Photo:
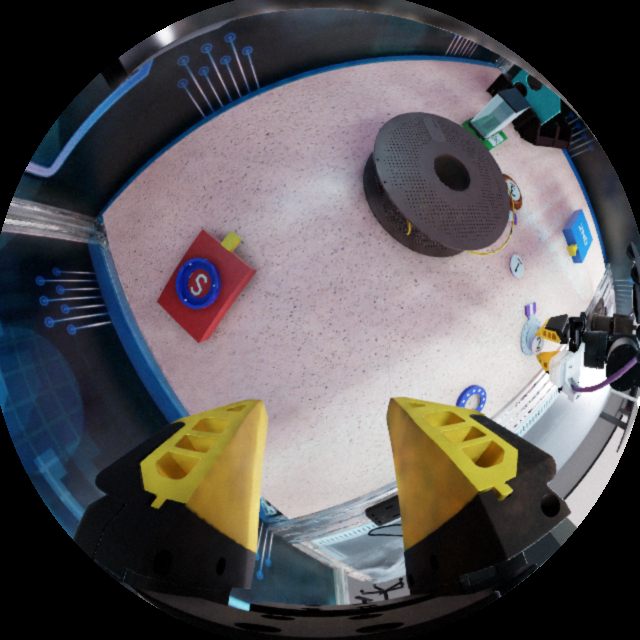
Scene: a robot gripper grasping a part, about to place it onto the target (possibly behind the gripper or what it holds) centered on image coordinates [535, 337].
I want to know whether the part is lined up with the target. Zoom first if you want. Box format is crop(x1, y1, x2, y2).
crop(490, 300, 590, 400)
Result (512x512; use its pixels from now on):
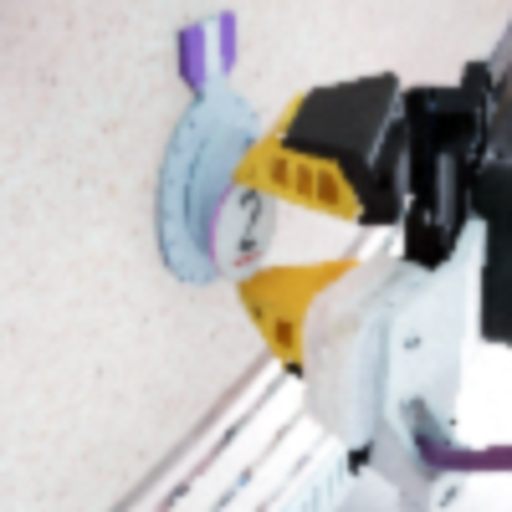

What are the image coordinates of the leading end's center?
(242, 225)

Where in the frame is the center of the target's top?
(232, 192)

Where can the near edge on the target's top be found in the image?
(200, 184)

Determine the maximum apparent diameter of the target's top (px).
133 px

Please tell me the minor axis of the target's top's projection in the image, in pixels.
65 px

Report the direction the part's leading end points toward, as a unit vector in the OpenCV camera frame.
[0.07, -0.16, 0.98]

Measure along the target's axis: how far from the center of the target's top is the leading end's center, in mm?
Hard to tell from this far: about 0 to 18 mm. A closer look would settle it.

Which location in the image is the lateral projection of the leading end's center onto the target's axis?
(242, 195)

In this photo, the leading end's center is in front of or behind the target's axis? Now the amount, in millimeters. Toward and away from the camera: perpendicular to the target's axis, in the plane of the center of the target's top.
Can't tell exactly from this view: probably between 7 mm in front and 9 mm behind. A closer look or another angle would help.
